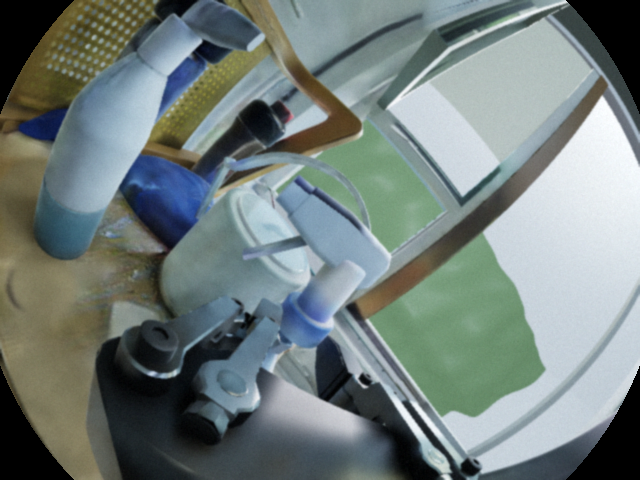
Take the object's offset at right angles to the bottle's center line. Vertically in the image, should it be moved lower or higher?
Higher

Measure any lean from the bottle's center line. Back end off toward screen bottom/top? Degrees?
Toward screen top, 16°

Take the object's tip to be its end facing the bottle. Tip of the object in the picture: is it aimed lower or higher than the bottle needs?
lower

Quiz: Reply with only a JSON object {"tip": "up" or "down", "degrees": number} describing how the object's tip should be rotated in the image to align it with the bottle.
{"tip": "up", "degrees": 16}

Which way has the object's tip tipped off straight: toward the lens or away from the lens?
Away from the lens, by 2°.

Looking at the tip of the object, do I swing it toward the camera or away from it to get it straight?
Toward

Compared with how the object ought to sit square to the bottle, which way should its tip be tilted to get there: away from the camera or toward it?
Toward it

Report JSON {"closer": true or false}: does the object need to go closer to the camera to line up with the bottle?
{"closer": false}

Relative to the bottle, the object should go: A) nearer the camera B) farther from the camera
B
